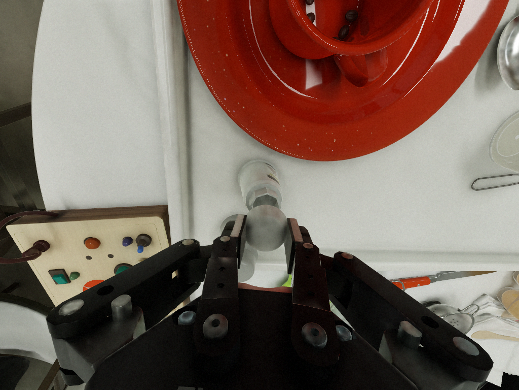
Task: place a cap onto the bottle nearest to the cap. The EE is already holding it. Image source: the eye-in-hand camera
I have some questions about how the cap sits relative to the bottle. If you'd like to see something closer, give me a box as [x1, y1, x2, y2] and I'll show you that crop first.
[190, 160, 290, 260]
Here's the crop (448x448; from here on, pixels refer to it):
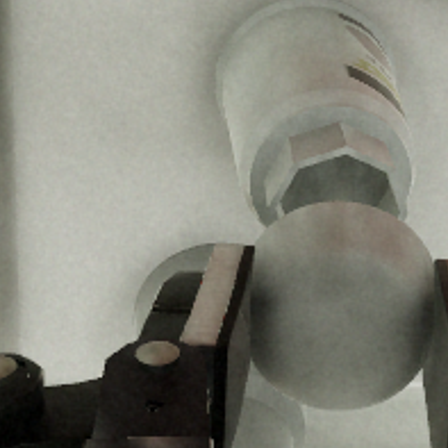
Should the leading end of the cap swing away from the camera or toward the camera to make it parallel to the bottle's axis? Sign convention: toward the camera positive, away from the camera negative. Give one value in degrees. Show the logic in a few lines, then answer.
Leading end at (339, 288)
10 mm back along its center line: (338, 322)
If it were straight, that would be at (347, 324)
The difference has a component of 3.2 px toward the camera
At about 5.25 px/mm, that's 3.2 / 5.25 = 0.6 mm
Its rear end leans asin(0.6 / 10) = 3° that way, so its leading end points away from the camera
=> +3
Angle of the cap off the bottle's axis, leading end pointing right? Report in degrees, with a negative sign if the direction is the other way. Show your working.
Leading end at (339, 288)
10 mm back along its center line: (338, 322)
If it were straight, that would be at (347, 324)
The difference has a component of 8.9 px left
At about 6.43 px/mm, that's 8.9 / 6.43 = 1.4 mm
Its rear end leans asin(1.4 / 10) = 8° that way, so its leading end points right
=> +8
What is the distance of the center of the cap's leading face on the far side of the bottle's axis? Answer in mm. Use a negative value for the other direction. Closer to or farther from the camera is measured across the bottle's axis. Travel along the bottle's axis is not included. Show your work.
Leading end at (339, 288), bottle at (338, 210)
Gap along the axis ≈ 23.3 mm
Pushed straight on, it lands at (324, 218)
Its miss has a component of 4.6 px away from the camera
Scale that way ≈ 4.65 px/mm
Offset = 4.6 / 4.65 = 1.0 mm
=> +1.0
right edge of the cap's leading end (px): (436, 272)
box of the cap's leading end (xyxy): [242, 201, 437, 368]
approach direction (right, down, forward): [-0.10, -0.43, 0.90]
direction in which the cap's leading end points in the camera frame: [0.05, -0.41, 0.91]
